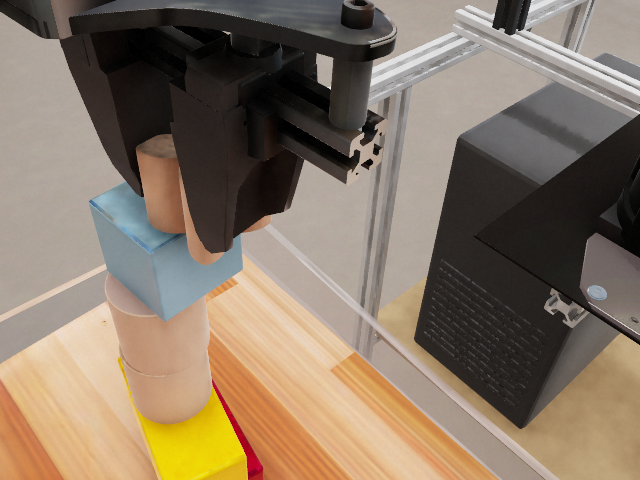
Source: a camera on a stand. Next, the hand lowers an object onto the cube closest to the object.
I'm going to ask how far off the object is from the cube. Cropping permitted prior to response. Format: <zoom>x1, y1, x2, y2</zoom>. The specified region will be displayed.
<zoom>70, 10, 450, 390</zoom>
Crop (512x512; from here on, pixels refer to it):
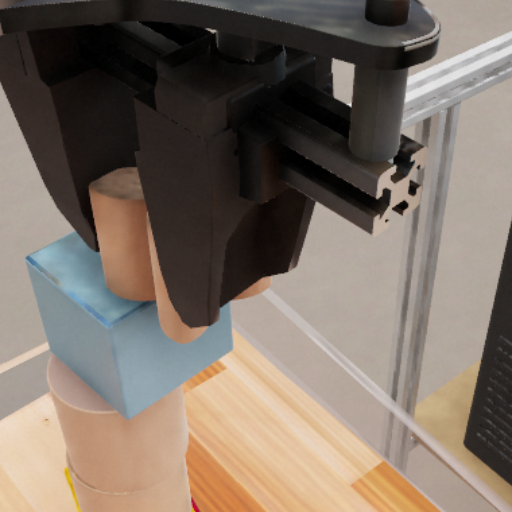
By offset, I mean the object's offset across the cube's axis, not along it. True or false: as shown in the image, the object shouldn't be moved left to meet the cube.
False
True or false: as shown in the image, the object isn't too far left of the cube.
True
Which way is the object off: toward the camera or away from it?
Toward the camera, 11 mm.
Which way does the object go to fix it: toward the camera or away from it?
Away from the camera, 11 mm.
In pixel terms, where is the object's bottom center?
[189, 282]
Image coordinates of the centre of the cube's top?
[126, 255]
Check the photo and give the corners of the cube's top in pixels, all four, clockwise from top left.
[21, 256], [142, 193], [229, 254], [107, 328]
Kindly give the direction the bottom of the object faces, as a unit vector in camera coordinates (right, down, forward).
[-0.05, 0.71, 0.70]
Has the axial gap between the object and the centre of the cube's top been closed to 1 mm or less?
yes
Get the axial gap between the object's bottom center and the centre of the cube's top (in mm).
1
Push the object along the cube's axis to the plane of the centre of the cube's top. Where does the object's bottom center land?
[189, 284]
